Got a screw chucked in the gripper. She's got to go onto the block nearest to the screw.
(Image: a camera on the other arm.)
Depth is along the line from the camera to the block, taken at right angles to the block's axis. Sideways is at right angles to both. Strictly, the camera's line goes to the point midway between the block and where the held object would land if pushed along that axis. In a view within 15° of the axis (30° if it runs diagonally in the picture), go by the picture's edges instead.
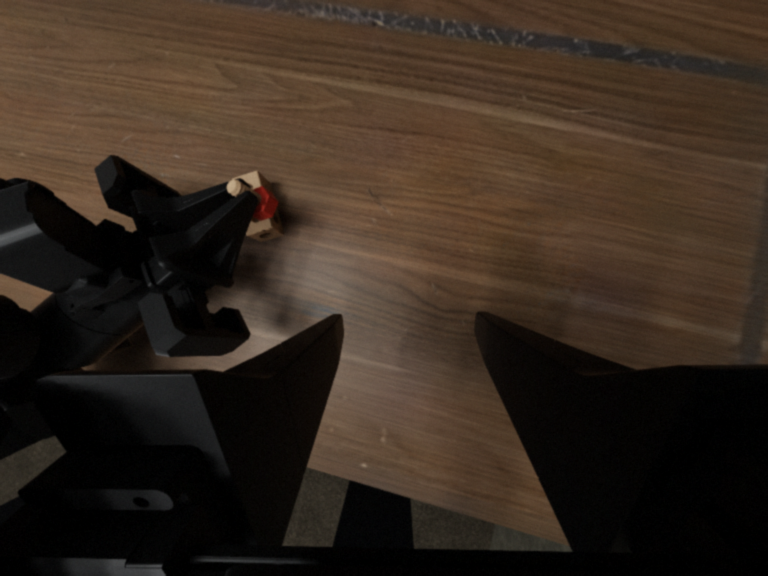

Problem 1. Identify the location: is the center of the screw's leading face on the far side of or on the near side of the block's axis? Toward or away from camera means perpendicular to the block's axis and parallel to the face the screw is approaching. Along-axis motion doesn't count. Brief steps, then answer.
Leading end at [266, 207], block at [251, 202]
Gap along the axis ≈ 15.3 mm
Pushed straight on, it lands at [274, 212]
Its miss has a component of 24.7 px to the near side
Scale that way ≈ 1.0 px/mm
Offset = 24.7 / 1.0 = 24.7 mm
Final answer: near side
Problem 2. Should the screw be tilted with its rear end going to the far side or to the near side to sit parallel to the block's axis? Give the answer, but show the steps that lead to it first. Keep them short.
Leading end at [266, 207]
30 mm back along its center line: [237, 189]
If it were straight, that would be at [246, 192]
The difference has a component of 10.7 px to the far side
At about 1.22 px/mm, that's 10.7 / 1.22 = 8.8 mm
Its rear end leans asin(8.8 / 30) = 17° that way, so its leading end points to the near side
Final answer: near side
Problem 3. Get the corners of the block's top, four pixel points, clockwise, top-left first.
[231, 177], [257, 169], [272, 228], [246, 236]
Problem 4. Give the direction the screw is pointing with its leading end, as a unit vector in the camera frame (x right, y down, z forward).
[0.33, 0.16, 0.93]
